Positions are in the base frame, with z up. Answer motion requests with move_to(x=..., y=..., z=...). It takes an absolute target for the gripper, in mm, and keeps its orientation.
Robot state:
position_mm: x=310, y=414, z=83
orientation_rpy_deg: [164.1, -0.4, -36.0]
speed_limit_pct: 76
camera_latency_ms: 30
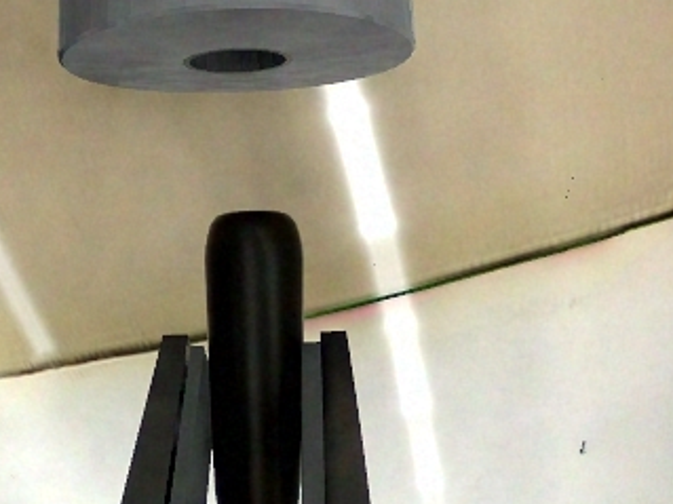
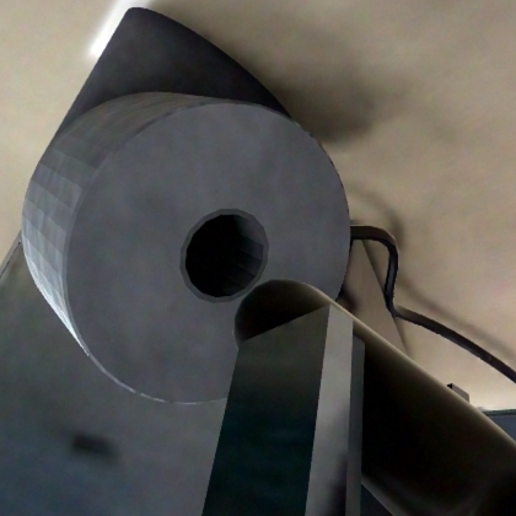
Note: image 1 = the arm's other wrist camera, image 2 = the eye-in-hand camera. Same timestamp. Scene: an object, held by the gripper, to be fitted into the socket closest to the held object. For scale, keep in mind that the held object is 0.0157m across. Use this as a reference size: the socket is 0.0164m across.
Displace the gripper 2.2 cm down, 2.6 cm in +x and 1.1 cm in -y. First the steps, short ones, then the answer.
Now at x=310, y=414, z=83
Move by x=26, y=-11, z=-22
x: 310 + 26 = 336
y: 414 - 11 = 403
z: 83 - 22 = 61
Answer: move_to(x=336, y=403, z=61)
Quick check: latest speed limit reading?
76%
